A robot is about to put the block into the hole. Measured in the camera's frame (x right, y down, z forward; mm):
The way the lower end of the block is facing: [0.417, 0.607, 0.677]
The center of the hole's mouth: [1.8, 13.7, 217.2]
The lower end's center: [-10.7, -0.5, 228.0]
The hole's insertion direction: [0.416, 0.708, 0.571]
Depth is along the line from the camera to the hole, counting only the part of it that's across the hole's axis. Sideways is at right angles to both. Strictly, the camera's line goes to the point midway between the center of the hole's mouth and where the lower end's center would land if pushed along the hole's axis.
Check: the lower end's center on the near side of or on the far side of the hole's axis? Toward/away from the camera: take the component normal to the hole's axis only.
Far side
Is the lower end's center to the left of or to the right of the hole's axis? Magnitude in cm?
Left, 0.28 cm
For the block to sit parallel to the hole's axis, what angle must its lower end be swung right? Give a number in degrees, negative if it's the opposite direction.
-3
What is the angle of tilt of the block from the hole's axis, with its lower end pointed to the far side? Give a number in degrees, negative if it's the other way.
+8
